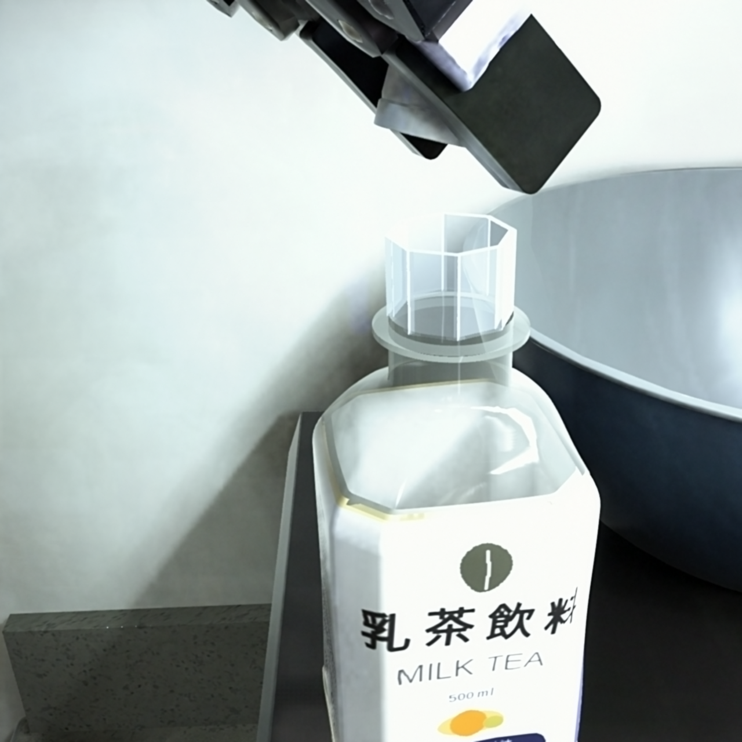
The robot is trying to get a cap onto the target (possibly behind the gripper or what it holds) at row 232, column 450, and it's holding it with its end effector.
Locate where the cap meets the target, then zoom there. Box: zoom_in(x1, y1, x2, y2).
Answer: zoom_in(290, 0, 560, 270)
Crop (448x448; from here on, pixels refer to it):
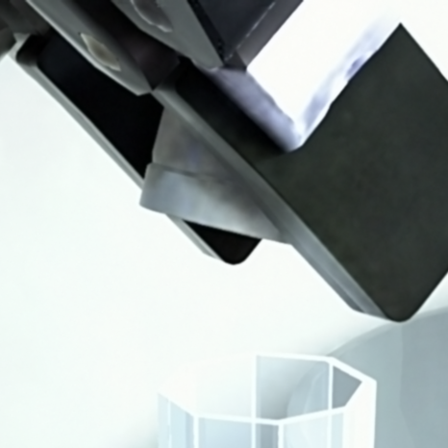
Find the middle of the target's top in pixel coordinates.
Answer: (267, 385)
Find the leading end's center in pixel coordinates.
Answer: (271, 235)
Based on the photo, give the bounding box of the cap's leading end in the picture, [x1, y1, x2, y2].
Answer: [139, 205, 405, 267]
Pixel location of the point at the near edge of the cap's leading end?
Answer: (278, 244)
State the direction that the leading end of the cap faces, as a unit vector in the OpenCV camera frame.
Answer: [-0.21, 0.93, 0.29]
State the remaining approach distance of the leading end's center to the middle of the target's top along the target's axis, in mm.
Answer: 18 mm
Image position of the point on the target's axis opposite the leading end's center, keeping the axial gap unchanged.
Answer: (269, 235)
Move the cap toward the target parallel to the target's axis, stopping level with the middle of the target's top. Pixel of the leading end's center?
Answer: (269, 385)
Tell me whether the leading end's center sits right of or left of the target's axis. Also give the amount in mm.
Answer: 0 mm
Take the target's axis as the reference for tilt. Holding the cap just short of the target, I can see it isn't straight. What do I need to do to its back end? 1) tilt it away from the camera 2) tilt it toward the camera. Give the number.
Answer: 2
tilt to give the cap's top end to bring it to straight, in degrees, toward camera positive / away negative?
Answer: +11°
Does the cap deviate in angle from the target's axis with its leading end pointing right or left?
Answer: left
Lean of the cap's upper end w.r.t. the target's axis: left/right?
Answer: right
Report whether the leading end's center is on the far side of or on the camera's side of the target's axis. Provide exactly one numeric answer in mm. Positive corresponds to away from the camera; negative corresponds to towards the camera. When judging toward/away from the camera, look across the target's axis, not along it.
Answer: 0
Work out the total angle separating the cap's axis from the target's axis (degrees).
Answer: 17
